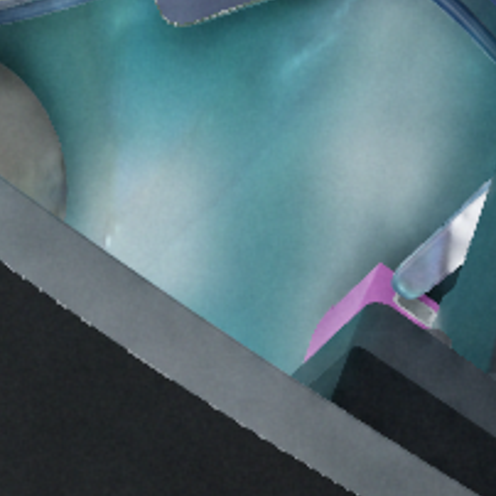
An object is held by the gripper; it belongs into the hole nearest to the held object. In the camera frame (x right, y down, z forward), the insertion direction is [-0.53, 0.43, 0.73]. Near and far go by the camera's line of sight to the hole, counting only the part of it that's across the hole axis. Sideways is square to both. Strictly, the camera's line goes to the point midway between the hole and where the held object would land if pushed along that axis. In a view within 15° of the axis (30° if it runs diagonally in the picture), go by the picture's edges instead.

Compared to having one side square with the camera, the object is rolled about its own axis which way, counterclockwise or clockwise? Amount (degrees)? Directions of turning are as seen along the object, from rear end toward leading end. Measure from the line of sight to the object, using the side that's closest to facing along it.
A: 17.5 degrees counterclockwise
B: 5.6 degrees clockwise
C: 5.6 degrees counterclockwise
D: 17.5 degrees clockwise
A
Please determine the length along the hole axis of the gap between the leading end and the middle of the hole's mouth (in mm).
1.9 mm
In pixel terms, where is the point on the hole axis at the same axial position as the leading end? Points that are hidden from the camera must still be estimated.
(418, 304)
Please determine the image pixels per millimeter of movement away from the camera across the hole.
2.6
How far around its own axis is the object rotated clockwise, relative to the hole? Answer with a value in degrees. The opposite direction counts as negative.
+0.5
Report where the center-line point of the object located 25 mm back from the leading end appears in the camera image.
(455, 241)
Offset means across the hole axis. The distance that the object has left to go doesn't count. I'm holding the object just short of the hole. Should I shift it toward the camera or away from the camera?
I should shift it away from the camera.
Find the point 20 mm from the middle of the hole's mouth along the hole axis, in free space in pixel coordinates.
(458, 272)
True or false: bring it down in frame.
True
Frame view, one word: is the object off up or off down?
up
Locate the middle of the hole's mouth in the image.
(415, 307)
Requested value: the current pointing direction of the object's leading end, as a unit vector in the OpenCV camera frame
[-0.54, 0.45, 0.71]
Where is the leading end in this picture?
(400, 290)
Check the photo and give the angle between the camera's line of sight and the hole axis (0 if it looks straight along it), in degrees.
45.4 degrees
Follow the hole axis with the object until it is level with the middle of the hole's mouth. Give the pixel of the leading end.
(396, 294)
